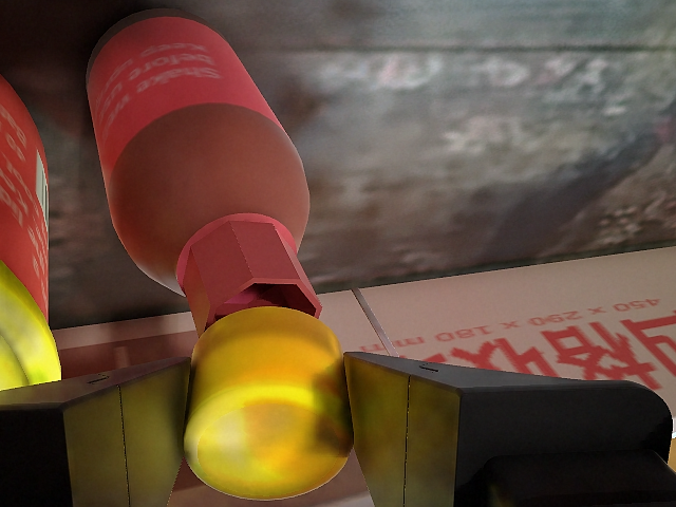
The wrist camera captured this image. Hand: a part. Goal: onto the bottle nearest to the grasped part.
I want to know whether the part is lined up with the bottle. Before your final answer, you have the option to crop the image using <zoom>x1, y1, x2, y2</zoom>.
<zoom>90, 200, 350, 460</zoom>
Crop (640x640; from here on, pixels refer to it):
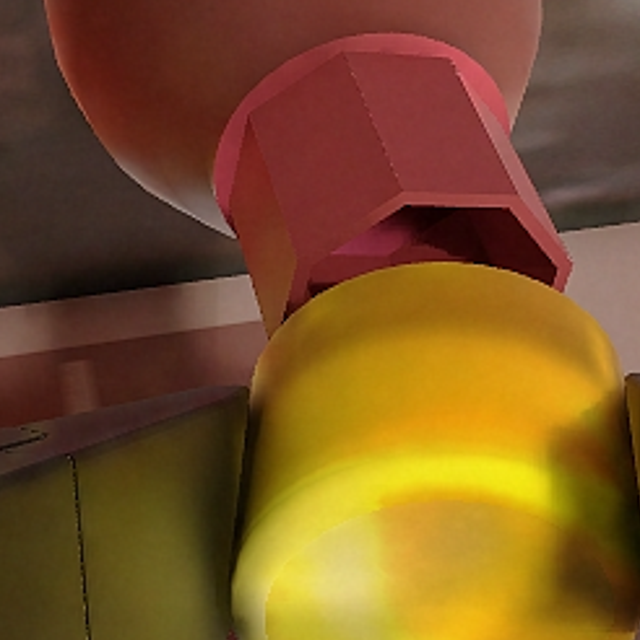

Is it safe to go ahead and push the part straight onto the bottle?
No. Tilt the part's tail end 14° right and 5° to the far side, pivoting on its leading end. Shift the part 1.6 mm right and 5.2 mm to the near side. Then guide it straight on.

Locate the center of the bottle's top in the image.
(426, 309)

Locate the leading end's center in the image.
(440, 389)

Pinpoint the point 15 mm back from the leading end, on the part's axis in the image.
(440, 512)

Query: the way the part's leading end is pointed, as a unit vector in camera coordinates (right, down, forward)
[-0.08, -0.58, 0.81]

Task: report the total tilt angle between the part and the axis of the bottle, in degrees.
15
